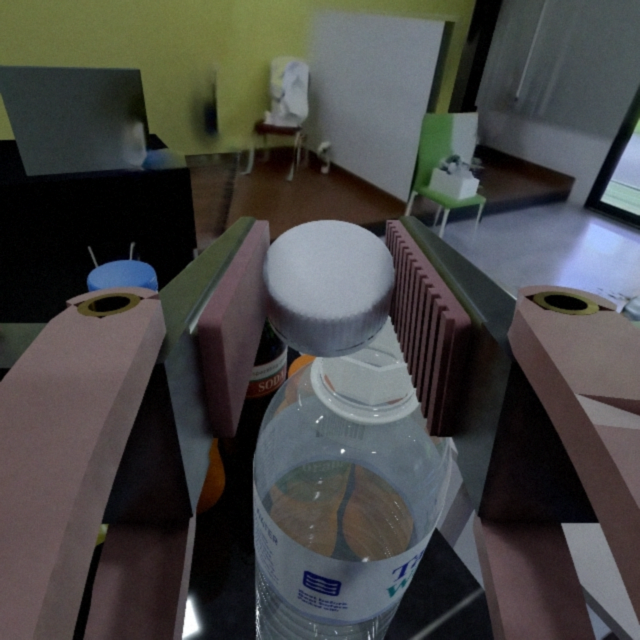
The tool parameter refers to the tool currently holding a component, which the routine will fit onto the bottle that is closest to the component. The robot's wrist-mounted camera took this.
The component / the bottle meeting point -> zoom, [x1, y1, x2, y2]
[170, 140, 460, 430]
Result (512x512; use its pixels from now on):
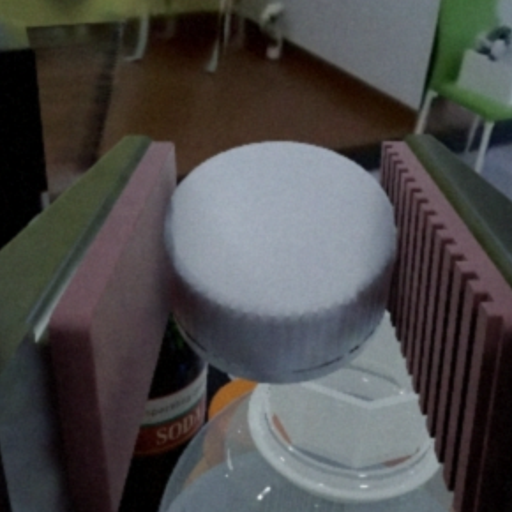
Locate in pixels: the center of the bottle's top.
(361,350)
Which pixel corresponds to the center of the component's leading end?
(278,290)
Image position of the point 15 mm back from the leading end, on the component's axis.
(279,218)
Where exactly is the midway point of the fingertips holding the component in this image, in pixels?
(277,210)
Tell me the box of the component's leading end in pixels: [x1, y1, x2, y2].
[171, 211, 386, 384]
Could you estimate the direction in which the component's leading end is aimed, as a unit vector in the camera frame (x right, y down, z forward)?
[0.01, 0.57, 0.82]
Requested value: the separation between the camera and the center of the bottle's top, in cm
11.1 cm
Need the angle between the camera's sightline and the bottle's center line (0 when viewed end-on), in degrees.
53°
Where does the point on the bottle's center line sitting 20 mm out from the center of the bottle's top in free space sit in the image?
(385,230)
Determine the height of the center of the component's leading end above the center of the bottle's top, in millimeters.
8.1 mm
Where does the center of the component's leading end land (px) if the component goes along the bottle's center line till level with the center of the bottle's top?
(273,336)
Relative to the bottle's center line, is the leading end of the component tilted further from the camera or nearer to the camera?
Further
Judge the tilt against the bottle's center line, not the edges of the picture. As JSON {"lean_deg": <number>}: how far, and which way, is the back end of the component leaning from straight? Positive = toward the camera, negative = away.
{"lean_deg": 20}
